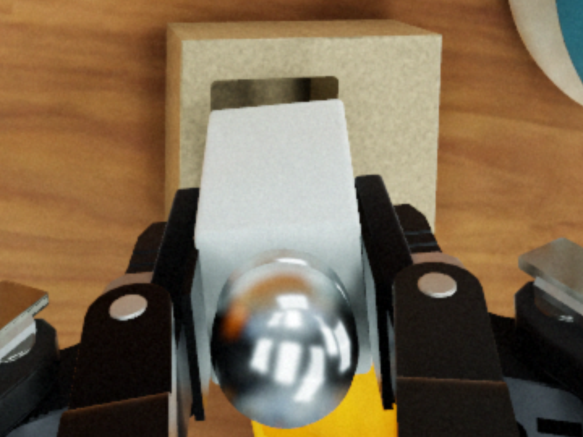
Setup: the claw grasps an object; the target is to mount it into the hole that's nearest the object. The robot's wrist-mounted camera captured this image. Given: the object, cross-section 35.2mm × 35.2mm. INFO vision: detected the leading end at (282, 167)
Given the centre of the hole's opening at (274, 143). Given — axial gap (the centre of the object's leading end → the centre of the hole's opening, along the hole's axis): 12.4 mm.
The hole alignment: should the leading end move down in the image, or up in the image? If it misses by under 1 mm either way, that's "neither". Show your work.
Leading end at (282, 167), hole at (274, 143)
Gap along the axis ≈ 12.4 mm
Pushed straight in, it lands at (269, 152)
Its miss has a component of 8.9 px down in the image
Scale that way ≈ 3.46 px/mm
Offset = 8.9 / 3.46 = 2.6 mm
Answer: Up

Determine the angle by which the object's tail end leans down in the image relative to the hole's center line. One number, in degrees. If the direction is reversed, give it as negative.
2

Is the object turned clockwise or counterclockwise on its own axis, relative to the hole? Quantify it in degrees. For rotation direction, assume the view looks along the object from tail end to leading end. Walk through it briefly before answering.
Across its leading end, its midline runs from (216, 173) to (348, 161)
Matched to the hole, that would run from (215, 165) to (348, 170)
So it's rolled about 7° counterclockwise
Answer: 7° counterclockwise

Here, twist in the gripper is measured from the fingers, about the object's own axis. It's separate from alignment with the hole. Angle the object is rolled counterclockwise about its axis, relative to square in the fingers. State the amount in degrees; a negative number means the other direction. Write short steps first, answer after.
Across its leading end, its midline runs from (216, 173) to (348, 161)
Square in the fingers, that would run from (216, 172) to (348, 162)
So it's rolled about 1° counterclockwise
Answer: 1

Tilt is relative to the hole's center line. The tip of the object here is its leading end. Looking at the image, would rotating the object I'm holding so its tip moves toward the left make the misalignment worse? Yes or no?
No

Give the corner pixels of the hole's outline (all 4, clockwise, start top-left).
(210, 80), (338, 75), (335, 202), (208, 213)

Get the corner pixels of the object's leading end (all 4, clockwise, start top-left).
(208, 109), (342, 97), (354, 225), (223, 236)

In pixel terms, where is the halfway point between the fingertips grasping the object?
(282, 229)

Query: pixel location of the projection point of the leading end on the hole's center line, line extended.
(287, 157)

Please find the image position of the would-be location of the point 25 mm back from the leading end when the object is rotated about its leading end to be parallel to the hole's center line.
(312, 205)
